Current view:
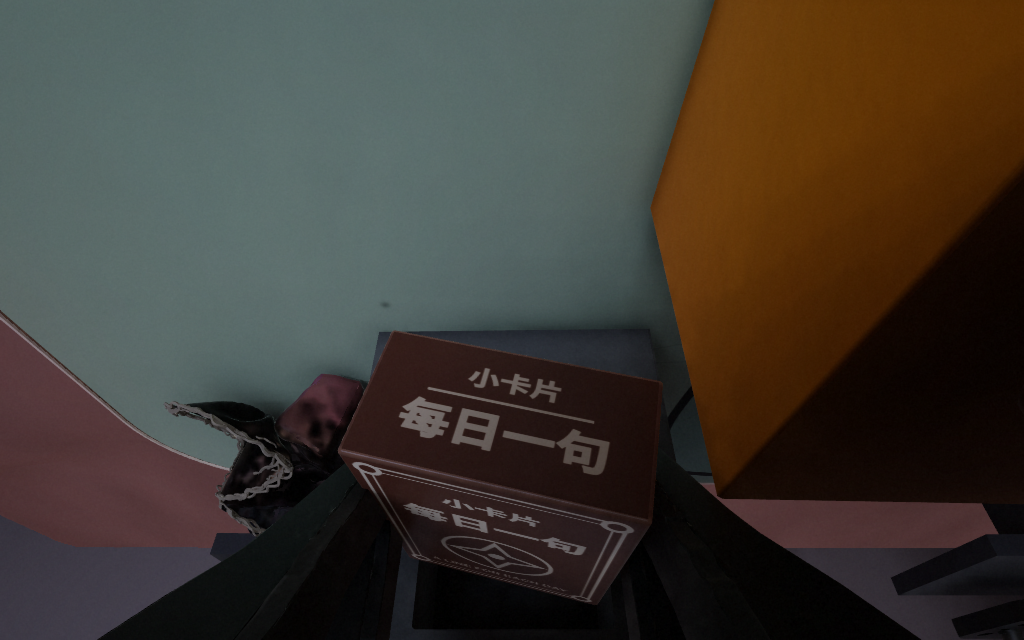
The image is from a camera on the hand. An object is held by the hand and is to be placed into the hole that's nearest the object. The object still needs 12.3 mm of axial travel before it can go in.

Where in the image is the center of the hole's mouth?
(513, 569)
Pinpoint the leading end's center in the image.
(511, 531)
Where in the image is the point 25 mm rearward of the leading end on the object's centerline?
(509, 491)
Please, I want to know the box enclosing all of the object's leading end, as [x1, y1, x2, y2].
[408, 467, 610, 606]
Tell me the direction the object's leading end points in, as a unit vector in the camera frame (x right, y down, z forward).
[0.01, 0.60, 0.80]
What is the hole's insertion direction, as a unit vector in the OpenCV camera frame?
[0.02, 0.63, 0.78]
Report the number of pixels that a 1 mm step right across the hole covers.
4.4
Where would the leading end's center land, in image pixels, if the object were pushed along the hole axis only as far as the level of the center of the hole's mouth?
(512, 548)
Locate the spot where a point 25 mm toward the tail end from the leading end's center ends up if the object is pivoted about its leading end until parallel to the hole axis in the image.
(508, 487)
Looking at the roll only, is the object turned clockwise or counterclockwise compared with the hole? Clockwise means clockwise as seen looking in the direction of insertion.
Clockwise
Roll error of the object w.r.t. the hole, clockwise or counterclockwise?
Clockwise
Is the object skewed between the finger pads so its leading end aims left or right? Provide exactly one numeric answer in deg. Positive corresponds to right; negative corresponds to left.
0
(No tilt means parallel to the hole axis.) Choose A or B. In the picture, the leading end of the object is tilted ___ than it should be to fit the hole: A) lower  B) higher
B
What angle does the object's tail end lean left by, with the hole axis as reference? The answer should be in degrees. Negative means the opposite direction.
-1
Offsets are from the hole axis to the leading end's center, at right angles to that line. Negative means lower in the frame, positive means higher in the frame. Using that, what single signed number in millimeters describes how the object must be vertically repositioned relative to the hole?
-5 mm
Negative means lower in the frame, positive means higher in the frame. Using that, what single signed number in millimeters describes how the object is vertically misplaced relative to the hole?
+5 mm
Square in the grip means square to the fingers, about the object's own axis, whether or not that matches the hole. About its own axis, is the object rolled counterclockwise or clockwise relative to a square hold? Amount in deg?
14° clockwise
